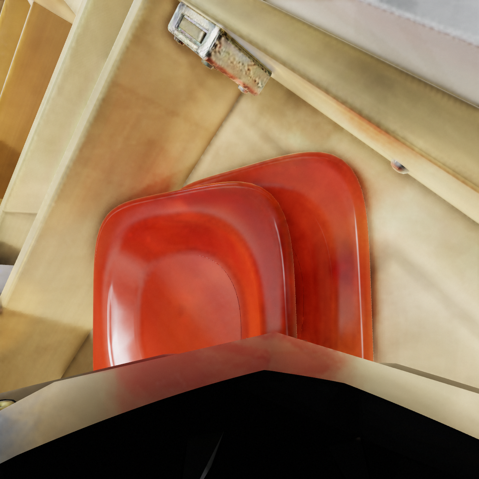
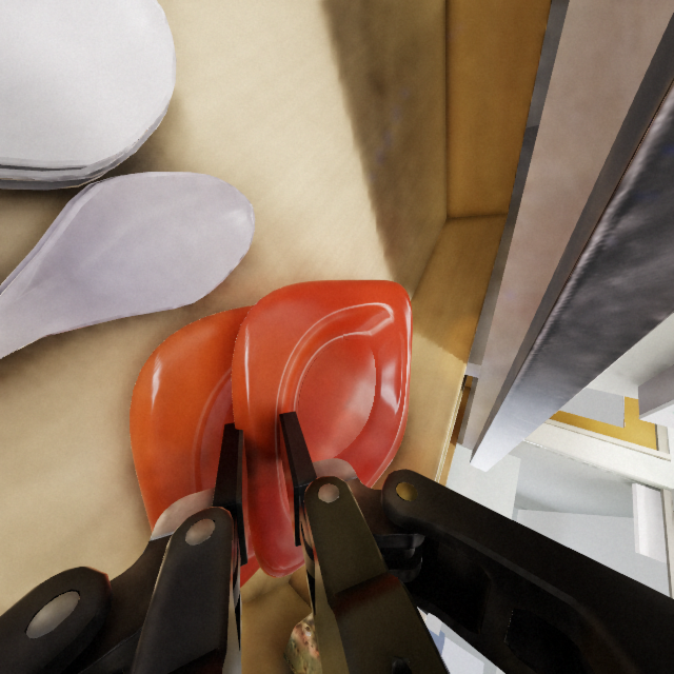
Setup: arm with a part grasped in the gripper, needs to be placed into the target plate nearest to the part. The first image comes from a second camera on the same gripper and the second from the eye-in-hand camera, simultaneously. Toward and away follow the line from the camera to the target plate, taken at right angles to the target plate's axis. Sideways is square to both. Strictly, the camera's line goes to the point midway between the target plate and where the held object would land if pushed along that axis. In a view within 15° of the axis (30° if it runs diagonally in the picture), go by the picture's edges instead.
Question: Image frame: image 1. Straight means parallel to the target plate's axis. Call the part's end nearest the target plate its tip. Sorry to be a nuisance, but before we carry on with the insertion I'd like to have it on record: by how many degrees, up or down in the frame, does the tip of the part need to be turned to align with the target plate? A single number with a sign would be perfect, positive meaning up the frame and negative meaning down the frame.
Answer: -6°
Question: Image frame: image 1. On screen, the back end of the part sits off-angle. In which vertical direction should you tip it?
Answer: Up
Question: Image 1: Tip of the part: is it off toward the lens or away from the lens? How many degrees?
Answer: Away from the lens, 5°
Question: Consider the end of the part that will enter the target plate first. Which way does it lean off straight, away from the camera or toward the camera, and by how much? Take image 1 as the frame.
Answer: Away from the camera, 5°
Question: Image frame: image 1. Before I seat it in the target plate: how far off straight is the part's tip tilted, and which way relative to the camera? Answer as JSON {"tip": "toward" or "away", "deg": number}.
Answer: {"tip": "away", "deg": 5}
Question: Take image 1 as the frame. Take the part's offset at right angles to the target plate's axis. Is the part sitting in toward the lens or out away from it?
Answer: out
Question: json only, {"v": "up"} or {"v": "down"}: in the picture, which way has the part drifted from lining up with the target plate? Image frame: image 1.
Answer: {"v": "down"}
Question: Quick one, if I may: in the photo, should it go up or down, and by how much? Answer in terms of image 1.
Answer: Up, 12.5 mm
